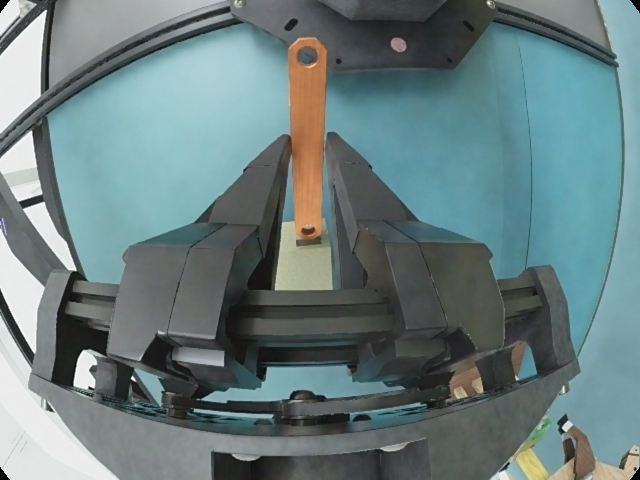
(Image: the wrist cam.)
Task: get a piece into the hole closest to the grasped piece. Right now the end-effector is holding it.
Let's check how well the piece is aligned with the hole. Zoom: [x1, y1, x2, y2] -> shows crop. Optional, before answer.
[250, 140, 380, 270]
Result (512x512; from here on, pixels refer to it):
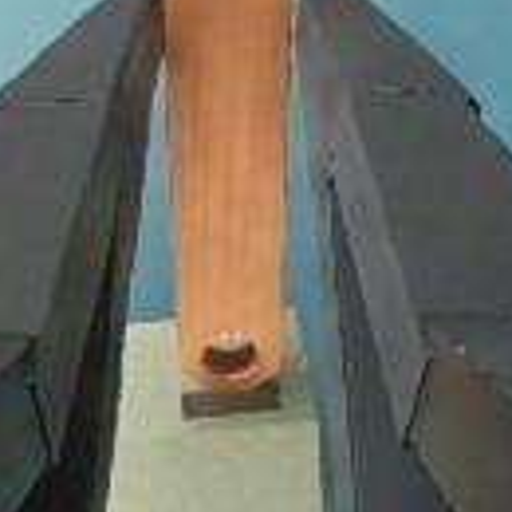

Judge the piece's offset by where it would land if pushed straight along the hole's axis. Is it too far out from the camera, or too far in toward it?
Too far out from the camera, 2.6 mm.

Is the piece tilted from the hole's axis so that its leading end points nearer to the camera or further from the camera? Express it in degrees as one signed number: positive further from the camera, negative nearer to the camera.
11

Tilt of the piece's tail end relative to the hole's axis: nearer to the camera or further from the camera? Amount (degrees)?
Nearer, 11°

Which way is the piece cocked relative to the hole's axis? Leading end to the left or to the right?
Left

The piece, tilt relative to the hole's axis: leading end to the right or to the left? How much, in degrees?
Left, 4°

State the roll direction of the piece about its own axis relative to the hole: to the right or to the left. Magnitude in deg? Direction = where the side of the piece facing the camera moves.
Left, 2°
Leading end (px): [229, 377]
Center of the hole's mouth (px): [231, 401]
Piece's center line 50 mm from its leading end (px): [226, 78]
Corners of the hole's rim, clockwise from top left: [181, 392], [279, 382], [284, 410], [181, 420]
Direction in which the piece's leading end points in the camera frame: [-0.02, 0.67, 0.74]
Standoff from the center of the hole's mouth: 2.4 mm
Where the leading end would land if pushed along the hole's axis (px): [231, 390]
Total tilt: 11°
